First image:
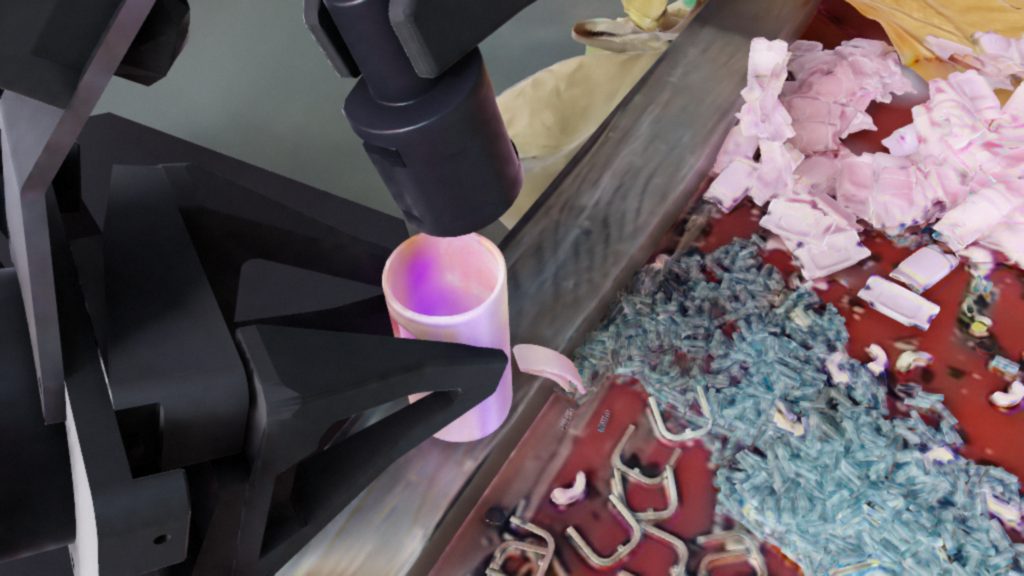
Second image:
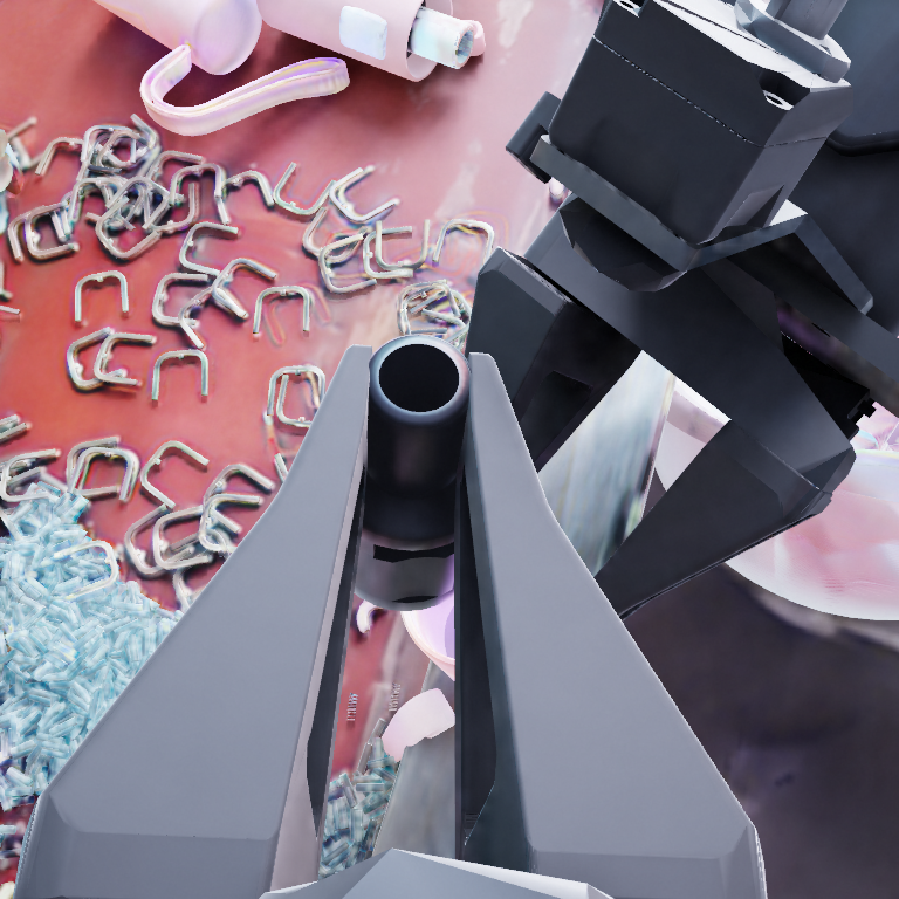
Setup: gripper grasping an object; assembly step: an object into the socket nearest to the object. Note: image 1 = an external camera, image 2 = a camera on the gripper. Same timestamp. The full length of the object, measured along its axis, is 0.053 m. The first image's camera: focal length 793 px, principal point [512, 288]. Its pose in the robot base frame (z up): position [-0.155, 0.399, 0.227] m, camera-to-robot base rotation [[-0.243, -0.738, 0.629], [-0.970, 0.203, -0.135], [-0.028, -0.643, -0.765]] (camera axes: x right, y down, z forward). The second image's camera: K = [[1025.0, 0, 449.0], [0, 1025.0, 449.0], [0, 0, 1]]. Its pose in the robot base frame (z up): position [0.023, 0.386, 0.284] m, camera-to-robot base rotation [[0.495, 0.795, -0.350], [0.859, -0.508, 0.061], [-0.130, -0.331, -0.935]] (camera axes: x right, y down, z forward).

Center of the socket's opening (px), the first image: [444, 271]
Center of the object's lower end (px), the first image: [462, 188]
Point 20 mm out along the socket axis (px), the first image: [436, 214]
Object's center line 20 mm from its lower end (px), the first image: [430, 120]
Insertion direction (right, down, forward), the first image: [0.03, 0.64, 0.77]
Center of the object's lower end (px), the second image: [405, 538]
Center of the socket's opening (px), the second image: [473, 591]
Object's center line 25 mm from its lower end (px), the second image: [410, 473]
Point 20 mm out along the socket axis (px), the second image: [461, 569]
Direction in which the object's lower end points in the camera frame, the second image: [-0.07, 0.47, 0.88]
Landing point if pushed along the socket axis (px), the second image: [432, 578]
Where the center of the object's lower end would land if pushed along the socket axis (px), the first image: [472, 287]
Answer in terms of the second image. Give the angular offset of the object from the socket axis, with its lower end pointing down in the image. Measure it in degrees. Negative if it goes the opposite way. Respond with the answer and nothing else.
9
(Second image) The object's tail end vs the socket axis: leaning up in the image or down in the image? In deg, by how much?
9° up
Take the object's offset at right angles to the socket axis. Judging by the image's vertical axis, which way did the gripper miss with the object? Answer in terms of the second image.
Up
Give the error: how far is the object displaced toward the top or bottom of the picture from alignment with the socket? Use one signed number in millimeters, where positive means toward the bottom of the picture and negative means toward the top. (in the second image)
-3 mm
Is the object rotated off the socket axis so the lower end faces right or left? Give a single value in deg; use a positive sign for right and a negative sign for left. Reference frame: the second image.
-11
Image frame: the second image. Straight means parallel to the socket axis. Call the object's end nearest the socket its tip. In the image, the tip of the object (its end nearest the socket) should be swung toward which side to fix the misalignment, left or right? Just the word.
right
